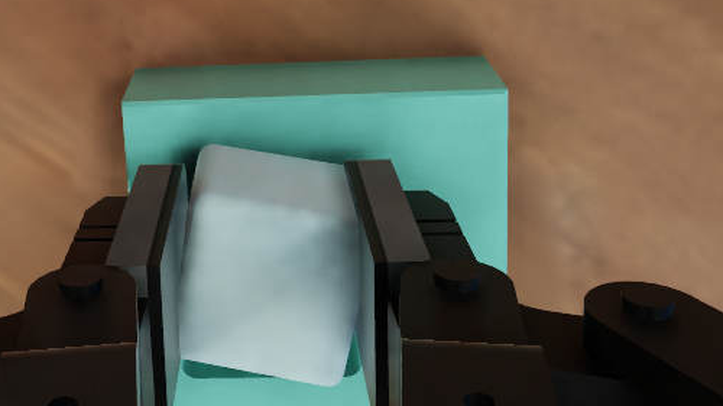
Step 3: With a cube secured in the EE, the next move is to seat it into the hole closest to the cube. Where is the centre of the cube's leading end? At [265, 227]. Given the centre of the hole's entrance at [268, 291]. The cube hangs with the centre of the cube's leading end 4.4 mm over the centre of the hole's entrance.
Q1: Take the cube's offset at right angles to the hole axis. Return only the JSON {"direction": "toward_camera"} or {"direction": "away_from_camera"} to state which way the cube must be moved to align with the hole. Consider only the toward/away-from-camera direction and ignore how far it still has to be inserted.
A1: {"direction": "away_from_camera"}
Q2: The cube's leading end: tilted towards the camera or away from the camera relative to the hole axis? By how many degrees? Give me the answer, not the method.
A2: 1° away
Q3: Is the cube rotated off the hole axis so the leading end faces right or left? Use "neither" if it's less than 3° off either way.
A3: neither
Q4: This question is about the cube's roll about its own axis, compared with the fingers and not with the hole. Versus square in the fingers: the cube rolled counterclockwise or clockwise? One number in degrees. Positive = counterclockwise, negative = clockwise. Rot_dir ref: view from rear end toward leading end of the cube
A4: -14
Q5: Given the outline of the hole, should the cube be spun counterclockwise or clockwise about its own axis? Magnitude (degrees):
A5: 14° counterclockwise
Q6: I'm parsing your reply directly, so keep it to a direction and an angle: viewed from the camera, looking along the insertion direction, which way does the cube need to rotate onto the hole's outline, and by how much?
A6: counterclockwise 14°
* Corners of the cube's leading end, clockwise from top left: [203, 133], [363, 166], [325, 320], [170, 287]
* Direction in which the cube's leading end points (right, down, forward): [0.05, -0.20, 0.98]
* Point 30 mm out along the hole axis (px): [268, 403]
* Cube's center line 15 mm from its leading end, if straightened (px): [265, 274]
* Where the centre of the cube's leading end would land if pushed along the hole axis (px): [265, 215]
